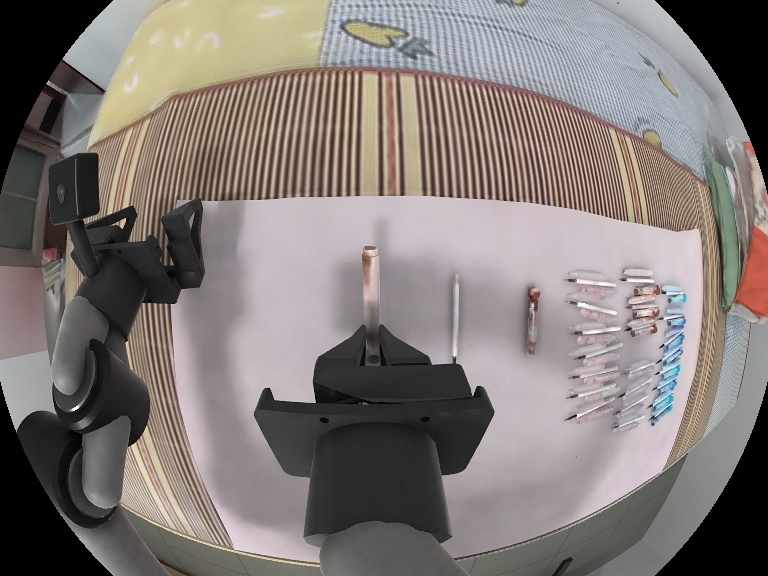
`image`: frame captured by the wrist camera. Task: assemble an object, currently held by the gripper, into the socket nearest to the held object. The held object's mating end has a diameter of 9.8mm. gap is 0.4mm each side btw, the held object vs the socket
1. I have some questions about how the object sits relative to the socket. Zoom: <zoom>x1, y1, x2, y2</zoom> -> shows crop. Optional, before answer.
<zoom>310, 300, 410, 400</zoom>
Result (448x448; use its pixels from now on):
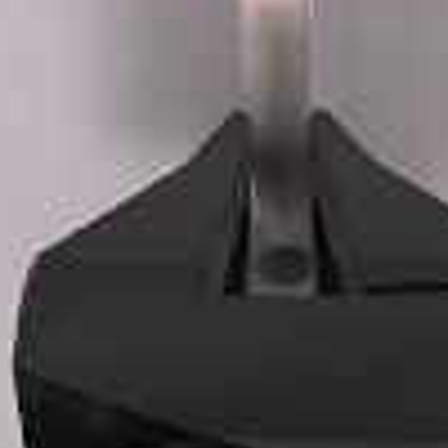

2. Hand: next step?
Move the object 2.8 mm towards the camera. Then push it straight in.
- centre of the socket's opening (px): (284, 265)
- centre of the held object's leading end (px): (283, 239)
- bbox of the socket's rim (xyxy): [253, 245, 314, 285]
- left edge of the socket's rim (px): (253, 266)
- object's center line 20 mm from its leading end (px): (280, 149)
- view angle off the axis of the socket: 49°
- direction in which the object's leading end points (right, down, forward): [0.00, 0.89, 0.46]
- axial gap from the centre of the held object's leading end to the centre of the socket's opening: 3.5 mm
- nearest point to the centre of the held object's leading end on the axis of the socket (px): (283, 249)
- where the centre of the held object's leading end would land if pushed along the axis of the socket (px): (283, 255)
